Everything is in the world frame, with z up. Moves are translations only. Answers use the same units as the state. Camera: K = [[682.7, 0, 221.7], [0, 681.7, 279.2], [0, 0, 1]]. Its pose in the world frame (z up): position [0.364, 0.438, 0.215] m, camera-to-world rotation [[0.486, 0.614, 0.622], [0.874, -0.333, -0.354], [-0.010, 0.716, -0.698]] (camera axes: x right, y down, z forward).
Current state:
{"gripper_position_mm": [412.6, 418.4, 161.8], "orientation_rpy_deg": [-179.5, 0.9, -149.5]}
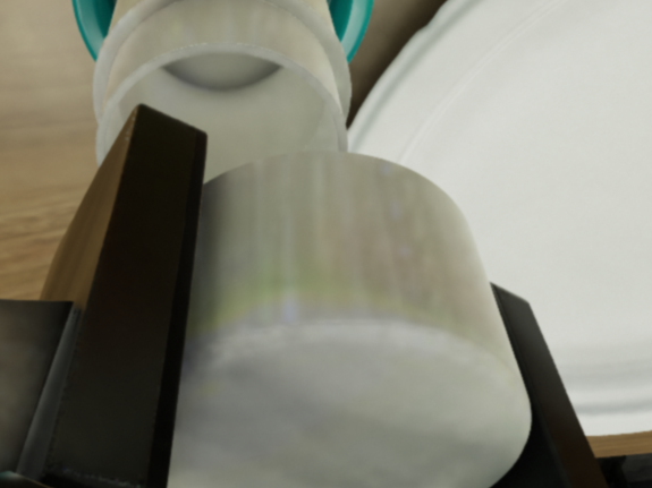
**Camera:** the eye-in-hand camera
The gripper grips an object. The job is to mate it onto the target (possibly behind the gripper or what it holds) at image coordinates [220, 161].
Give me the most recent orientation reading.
[-179.5, 0.9, -149.5]
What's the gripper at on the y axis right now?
418.4
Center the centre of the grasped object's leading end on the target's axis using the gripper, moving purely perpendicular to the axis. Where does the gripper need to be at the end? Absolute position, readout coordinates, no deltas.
[406.5, 411.5, 161.8]
